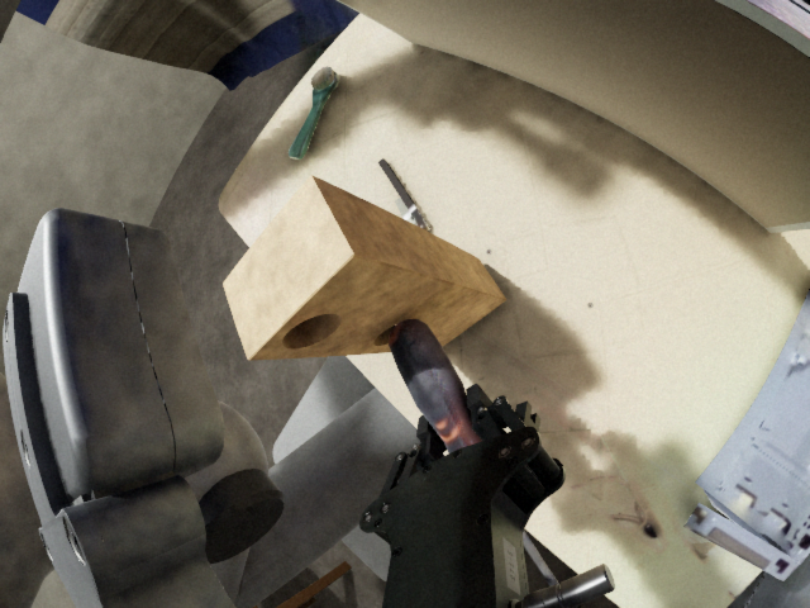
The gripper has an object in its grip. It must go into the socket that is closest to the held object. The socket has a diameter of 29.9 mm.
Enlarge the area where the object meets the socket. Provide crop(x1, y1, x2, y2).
crop(310, 240, 550, 480)
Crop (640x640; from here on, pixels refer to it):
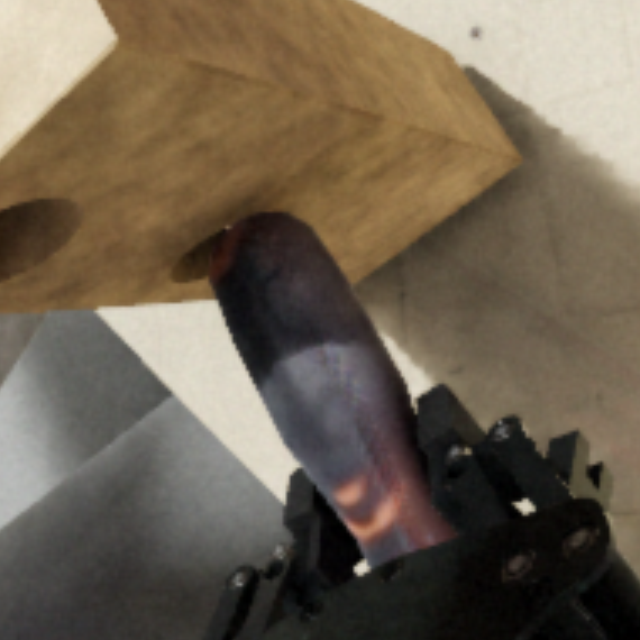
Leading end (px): (243, 224)
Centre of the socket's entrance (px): (227, 249)
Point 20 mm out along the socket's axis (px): (267, 322)
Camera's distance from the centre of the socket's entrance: 23.2 cm
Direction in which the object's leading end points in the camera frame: [-0.46, -0.81, 0.36]
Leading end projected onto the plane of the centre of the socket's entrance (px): (241, 220)
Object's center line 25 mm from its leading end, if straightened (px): (298, 321)
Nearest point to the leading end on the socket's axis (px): (228, 252)
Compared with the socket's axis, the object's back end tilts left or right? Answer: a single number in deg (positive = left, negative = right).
0.6
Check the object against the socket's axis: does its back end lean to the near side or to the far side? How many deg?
Near side, 0.8°
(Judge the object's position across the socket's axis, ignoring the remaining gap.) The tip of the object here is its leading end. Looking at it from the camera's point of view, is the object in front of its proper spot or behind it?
front
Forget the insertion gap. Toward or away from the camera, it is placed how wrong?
Too much toward the camera
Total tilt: 1.0°
